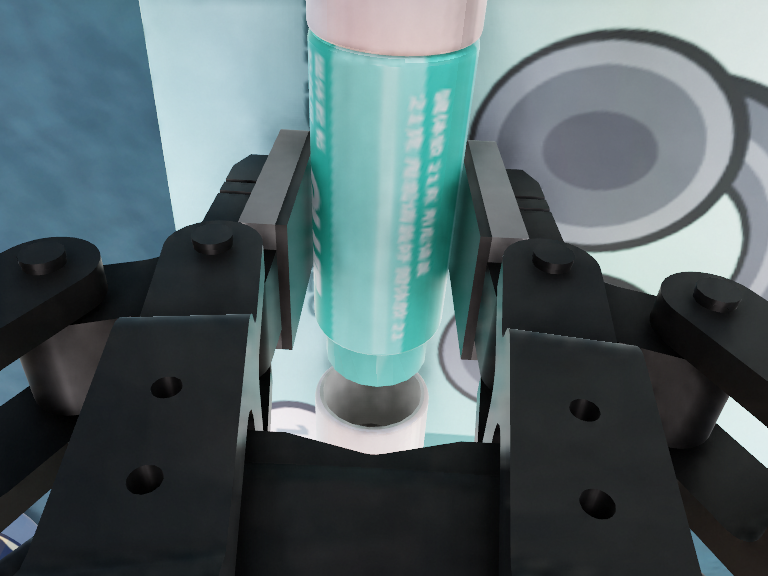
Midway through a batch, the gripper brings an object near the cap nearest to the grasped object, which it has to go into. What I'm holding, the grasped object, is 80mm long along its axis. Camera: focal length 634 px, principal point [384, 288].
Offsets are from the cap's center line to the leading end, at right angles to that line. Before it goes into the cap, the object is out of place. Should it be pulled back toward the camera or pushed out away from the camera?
Pushed out
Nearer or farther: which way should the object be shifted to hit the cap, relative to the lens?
Farther
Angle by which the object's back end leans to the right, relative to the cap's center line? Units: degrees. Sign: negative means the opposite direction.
1
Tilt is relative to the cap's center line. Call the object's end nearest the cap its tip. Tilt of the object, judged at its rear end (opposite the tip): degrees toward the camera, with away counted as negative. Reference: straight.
4°
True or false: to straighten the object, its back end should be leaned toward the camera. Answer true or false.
false
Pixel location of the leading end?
[376, 349]
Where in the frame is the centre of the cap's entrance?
[372, 390]
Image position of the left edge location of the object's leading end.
[326, 347]
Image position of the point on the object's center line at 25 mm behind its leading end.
[381, 253]
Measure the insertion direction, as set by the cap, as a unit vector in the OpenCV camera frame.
[-0.04, 0.82, 0.57]
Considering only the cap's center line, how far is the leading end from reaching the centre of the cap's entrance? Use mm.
14 mm
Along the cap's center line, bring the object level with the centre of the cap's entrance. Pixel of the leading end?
[374, 398]
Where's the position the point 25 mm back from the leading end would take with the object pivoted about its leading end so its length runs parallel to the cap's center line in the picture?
[380, 248]
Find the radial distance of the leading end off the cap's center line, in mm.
2
